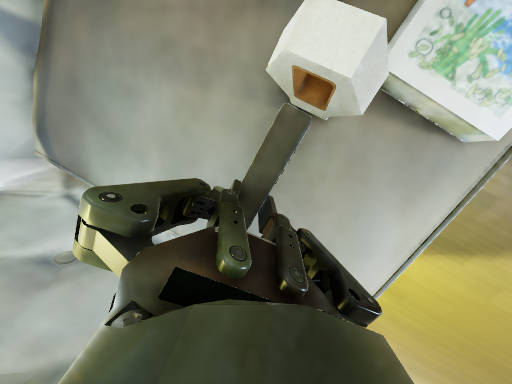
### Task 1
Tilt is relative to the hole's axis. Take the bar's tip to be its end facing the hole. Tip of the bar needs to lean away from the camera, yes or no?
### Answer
Yes
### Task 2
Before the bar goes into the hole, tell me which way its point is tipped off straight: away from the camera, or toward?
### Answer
Toward
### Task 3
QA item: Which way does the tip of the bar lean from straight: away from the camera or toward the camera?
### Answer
The tip leans 2° toward the camera.
